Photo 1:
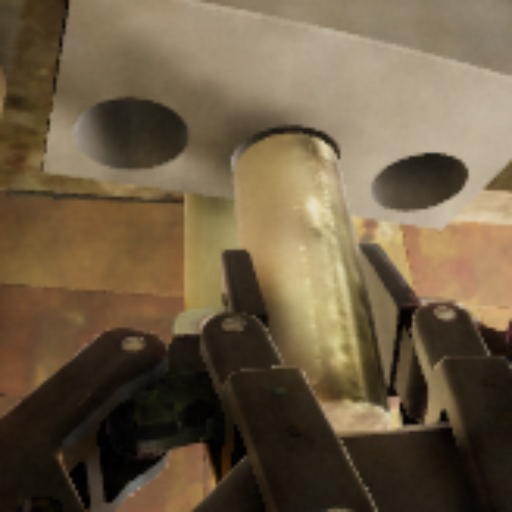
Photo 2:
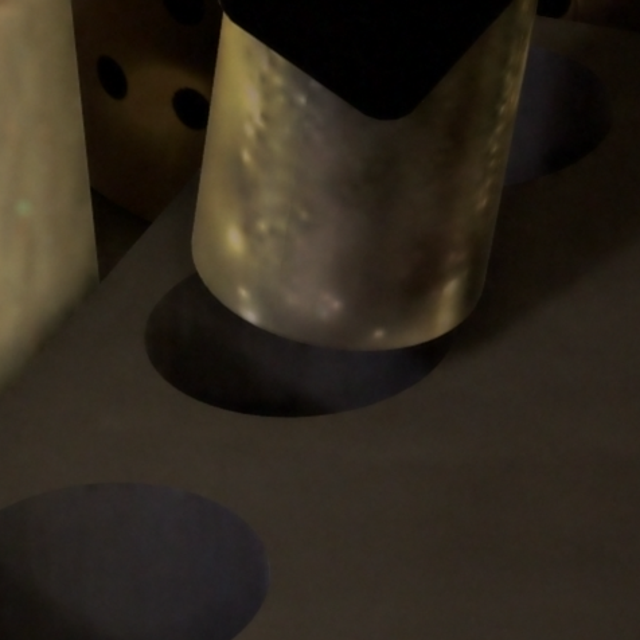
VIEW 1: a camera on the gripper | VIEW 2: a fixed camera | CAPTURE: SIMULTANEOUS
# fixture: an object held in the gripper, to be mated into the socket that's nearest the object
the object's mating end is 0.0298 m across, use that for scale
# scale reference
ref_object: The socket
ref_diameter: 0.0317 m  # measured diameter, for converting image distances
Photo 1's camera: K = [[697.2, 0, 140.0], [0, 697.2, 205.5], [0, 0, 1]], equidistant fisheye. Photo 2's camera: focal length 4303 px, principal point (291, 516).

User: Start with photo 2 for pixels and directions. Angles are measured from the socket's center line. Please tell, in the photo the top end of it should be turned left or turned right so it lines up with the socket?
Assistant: left
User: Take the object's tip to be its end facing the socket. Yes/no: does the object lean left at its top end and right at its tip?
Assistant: no
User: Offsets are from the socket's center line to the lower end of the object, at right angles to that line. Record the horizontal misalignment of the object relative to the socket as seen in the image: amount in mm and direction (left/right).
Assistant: 4.1 mm right
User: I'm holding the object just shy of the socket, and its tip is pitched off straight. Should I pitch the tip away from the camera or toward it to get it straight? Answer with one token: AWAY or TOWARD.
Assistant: TOWARD
